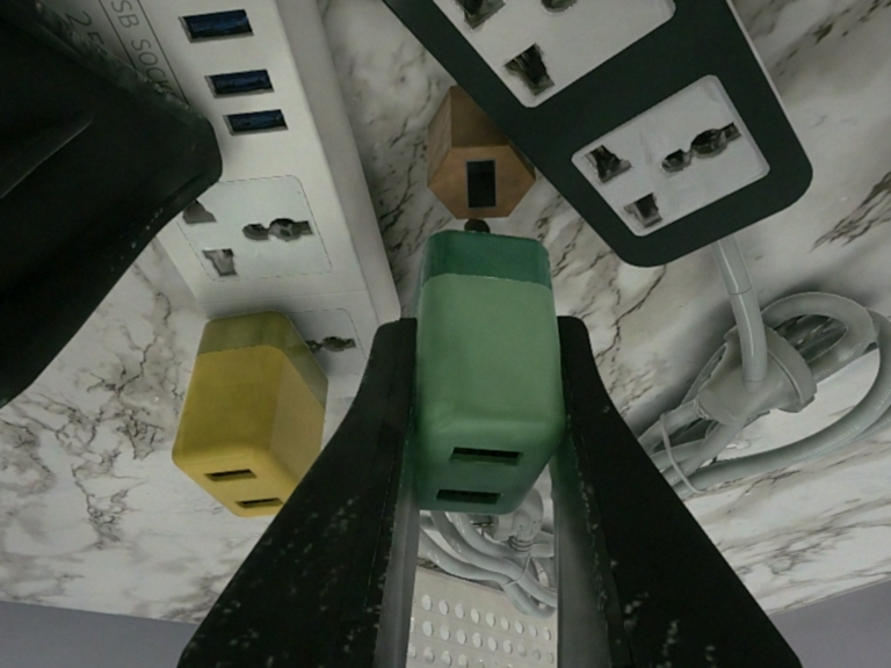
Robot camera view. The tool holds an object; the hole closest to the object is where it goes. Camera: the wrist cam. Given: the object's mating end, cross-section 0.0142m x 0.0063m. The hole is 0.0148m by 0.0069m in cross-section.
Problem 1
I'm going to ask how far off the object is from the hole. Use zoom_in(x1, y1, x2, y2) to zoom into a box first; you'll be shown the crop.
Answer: zoom_in(320, 150, 630, 460)
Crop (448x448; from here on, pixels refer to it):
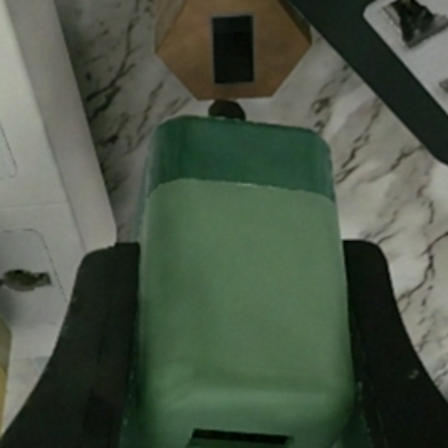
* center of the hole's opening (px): (233, 50)
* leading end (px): (218, 129)
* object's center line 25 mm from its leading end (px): (221, 248)
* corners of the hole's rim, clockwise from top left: (210, 17), (253, 15), (254, 81), (214, 83)
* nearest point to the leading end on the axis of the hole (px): (235, 104)
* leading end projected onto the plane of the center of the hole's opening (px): (216, 75)
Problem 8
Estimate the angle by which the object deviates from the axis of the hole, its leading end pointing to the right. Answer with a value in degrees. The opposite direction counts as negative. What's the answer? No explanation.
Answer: 0
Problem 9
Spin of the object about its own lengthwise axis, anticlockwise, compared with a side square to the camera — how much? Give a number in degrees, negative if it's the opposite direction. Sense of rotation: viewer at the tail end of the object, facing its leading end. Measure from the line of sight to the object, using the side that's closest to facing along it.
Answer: -12
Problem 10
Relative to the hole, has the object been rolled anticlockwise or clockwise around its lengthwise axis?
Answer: clockwise
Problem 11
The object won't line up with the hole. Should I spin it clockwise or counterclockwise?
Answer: Spin it 13° counterclockwise.
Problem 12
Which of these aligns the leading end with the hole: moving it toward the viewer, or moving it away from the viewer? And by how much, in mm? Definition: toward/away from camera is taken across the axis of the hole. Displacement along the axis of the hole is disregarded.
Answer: 5.5 mm toward
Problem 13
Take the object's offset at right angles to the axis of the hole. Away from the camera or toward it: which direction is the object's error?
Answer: Away from the camera.
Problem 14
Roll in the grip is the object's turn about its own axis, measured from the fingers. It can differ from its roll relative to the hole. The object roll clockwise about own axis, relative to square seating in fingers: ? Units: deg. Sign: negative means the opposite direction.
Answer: 11
